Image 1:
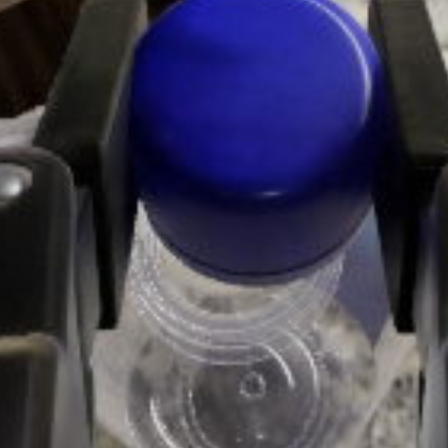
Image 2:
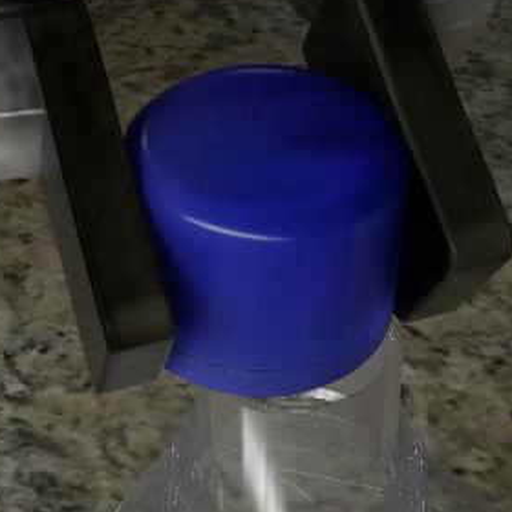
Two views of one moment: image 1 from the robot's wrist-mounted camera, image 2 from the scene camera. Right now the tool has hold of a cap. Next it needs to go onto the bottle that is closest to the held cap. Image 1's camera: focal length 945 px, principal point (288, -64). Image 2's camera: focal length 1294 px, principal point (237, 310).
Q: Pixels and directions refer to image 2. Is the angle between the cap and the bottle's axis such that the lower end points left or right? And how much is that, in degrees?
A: 2° left
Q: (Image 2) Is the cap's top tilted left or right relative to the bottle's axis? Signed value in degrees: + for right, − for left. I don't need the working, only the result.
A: 2
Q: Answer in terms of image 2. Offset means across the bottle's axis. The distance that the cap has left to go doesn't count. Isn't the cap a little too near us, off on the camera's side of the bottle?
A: Yes
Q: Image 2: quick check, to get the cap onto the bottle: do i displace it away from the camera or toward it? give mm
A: away from the camera, 1.4 mm
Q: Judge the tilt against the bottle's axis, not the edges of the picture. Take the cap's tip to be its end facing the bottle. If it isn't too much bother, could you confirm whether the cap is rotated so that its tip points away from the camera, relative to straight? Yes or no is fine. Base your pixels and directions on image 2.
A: Yes
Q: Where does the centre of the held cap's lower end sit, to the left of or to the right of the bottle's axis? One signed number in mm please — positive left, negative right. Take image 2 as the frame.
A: 4.6
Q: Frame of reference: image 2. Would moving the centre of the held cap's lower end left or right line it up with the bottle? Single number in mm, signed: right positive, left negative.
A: 4.6
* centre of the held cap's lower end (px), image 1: (258, 169)
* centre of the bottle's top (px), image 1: (224, 188)
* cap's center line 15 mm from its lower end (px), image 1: (255, 111)
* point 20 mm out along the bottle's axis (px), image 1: (216, 132)
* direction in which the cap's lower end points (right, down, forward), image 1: [0.00, 0.64, 0.77]
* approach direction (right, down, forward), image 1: [-0.01, 0.56, 0.83]
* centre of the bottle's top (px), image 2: (297, 343)
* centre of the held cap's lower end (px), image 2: (258, 297)
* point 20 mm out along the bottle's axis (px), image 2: (299, 205)
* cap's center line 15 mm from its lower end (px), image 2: (262, 197)
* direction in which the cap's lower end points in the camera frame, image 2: [-0.02, 0.71, 0.71]
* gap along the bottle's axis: 8.1 mm
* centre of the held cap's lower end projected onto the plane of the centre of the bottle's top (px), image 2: (259, 351)
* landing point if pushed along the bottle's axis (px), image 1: (259, 190)
